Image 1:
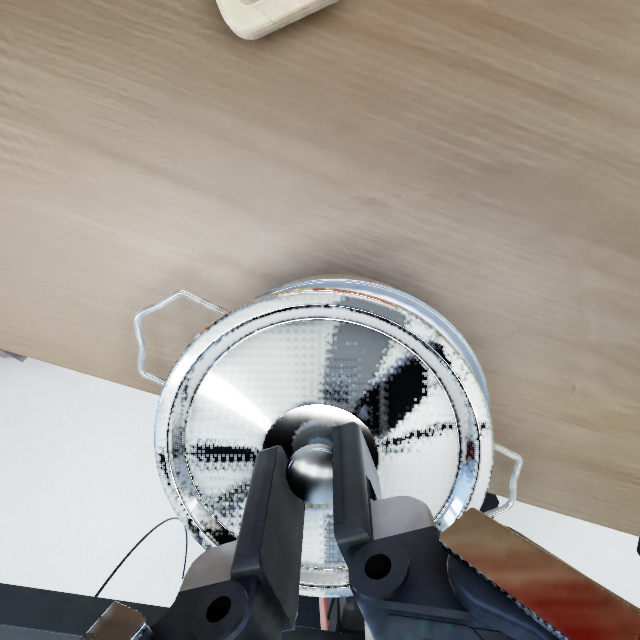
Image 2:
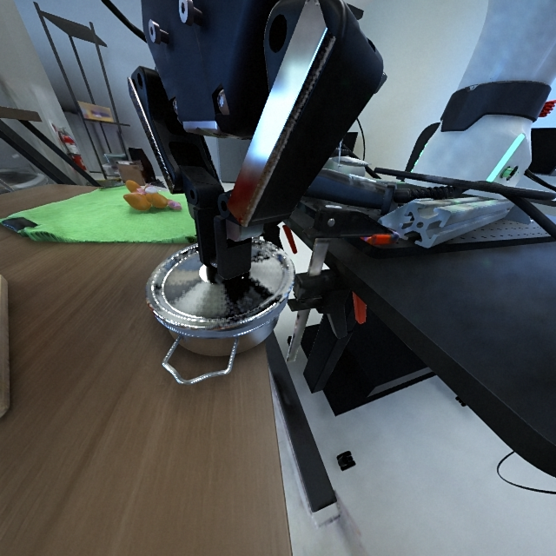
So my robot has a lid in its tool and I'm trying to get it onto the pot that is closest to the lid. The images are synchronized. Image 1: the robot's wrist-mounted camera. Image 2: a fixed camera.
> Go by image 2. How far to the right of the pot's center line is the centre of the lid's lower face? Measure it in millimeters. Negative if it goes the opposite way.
1
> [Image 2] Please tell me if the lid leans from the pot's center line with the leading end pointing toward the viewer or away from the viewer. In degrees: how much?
Away, 3°
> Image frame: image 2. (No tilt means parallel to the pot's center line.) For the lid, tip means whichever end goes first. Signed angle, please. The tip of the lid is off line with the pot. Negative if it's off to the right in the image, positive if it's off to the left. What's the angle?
-6°
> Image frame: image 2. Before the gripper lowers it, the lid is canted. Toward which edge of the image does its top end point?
Left
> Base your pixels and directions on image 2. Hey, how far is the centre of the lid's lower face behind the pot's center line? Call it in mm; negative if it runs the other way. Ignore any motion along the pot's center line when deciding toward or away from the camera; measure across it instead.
-4
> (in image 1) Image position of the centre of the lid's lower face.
[320, 450]
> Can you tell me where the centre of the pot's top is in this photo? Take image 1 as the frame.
[334, 427]
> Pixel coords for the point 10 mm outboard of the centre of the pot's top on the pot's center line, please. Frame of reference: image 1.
[334, 446]
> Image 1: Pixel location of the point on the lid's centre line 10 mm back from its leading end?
[318, 470]
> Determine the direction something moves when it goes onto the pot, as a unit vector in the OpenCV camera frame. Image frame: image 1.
[0.04, -0.34, 0.94]
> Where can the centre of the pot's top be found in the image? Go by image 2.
[225, 283]
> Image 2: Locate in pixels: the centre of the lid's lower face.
[226, 273]
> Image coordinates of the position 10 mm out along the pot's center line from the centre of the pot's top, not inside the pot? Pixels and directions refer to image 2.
[224, 272]
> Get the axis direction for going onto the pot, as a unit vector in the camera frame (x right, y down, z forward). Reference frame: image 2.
[-0.10, 0.81, 0.57]
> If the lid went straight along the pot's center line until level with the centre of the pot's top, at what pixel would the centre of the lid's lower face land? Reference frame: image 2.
[227, 286]
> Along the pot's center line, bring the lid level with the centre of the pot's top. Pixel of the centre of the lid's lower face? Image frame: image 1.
[321, 427]
